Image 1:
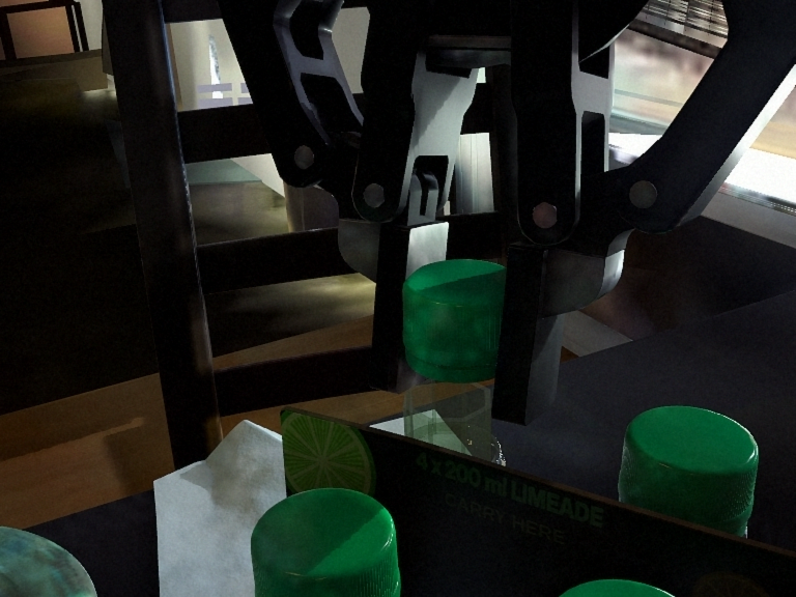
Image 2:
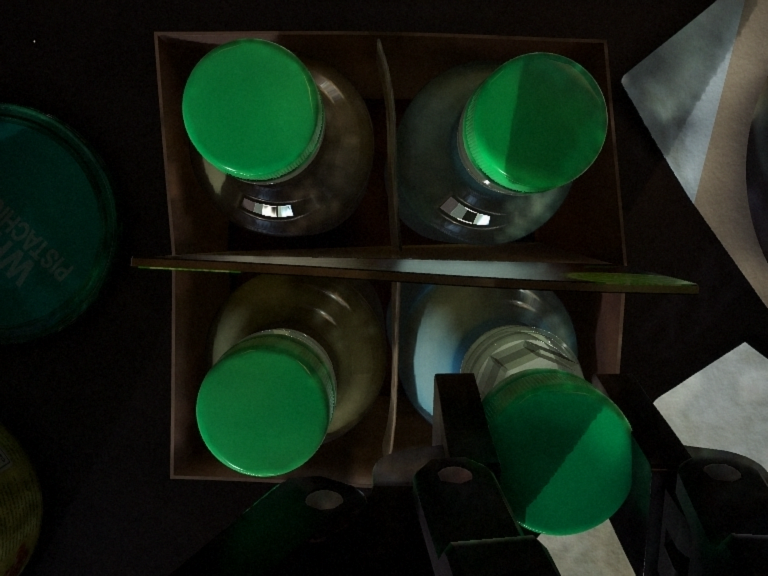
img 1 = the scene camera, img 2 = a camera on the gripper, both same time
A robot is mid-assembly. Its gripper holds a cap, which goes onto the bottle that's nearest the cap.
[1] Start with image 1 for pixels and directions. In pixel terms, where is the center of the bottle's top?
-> (447, 398)
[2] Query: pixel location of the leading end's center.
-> (462, 355)
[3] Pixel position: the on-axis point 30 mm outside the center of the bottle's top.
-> (444, 274)
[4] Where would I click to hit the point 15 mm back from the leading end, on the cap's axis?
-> (461, 294)
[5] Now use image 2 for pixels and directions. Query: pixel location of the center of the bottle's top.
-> (540, 403)
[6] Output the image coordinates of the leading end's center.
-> (540, 436)
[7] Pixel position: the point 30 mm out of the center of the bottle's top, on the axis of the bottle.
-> (579, 440)
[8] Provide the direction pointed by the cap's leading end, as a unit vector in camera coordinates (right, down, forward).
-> [-0.02, -0.05, 1.00]
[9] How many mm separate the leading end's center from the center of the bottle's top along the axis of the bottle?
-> 9 mm
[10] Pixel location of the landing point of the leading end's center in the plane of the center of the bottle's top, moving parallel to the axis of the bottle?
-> (530, 425)
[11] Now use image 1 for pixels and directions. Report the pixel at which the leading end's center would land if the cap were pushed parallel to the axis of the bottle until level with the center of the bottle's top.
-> (462, 391)
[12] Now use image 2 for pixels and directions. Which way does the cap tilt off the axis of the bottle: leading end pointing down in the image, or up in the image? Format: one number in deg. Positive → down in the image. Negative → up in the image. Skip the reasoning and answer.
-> 1
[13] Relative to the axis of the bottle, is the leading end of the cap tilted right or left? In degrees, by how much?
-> right, 1°
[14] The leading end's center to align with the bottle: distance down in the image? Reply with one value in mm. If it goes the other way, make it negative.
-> -4
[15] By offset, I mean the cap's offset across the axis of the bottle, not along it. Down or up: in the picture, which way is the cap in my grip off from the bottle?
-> down
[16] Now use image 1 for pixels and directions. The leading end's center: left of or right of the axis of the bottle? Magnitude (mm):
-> right, 3 mm
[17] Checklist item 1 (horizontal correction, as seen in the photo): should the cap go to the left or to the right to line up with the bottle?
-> Left
